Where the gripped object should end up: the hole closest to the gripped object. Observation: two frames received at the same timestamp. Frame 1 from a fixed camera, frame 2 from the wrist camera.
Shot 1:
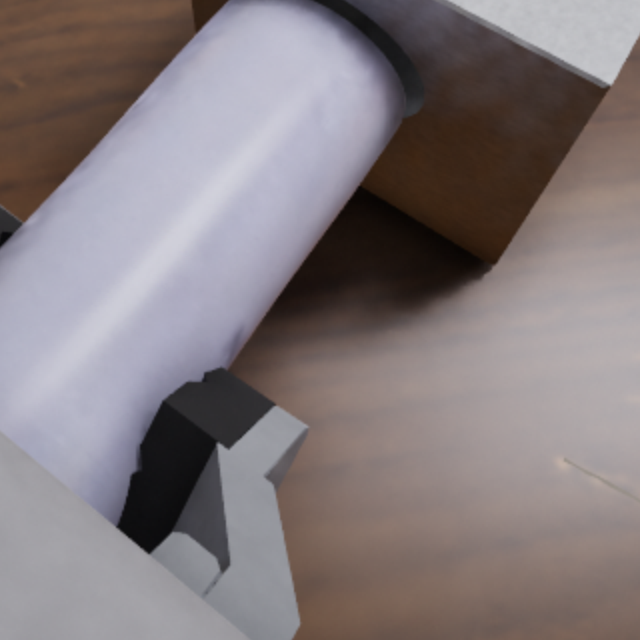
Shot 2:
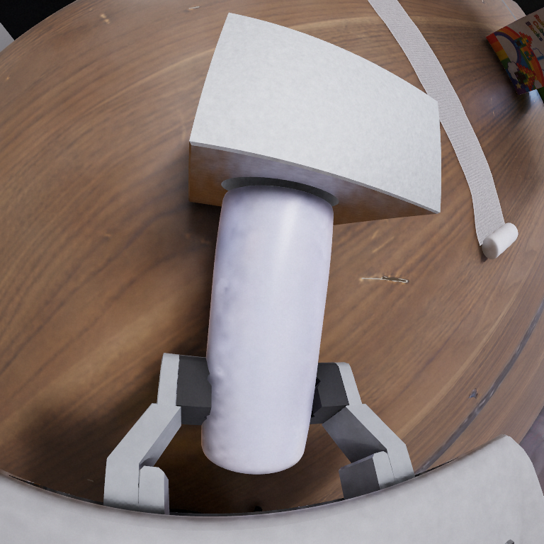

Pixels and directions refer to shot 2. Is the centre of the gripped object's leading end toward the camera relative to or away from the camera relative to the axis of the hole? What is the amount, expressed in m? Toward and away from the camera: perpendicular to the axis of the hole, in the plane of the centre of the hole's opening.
away, 0.0001 m

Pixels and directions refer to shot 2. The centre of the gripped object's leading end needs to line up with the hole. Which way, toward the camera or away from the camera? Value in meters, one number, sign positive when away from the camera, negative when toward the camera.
-0.0001
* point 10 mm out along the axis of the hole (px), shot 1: [291, 90]

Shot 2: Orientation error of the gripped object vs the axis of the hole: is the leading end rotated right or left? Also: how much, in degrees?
left, 2°

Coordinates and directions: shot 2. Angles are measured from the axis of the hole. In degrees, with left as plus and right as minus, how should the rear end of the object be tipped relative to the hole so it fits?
+2°
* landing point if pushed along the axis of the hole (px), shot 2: [280, 194]
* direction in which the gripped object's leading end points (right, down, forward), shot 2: [0.10, -0.99, 0.06]
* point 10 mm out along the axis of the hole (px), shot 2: [276, 225]
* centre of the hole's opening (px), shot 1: [324, 47]
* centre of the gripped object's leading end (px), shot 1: [315, 58]
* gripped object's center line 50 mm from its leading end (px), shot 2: [262, 362]

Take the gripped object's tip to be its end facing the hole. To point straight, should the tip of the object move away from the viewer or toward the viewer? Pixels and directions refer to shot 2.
toward
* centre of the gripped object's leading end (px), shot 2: [279, 202]
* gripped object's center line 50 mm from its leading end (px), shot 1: [123, 297]
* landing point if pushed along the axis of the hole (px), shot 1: [324, 47]
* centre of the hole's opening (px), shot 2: [280, 194]
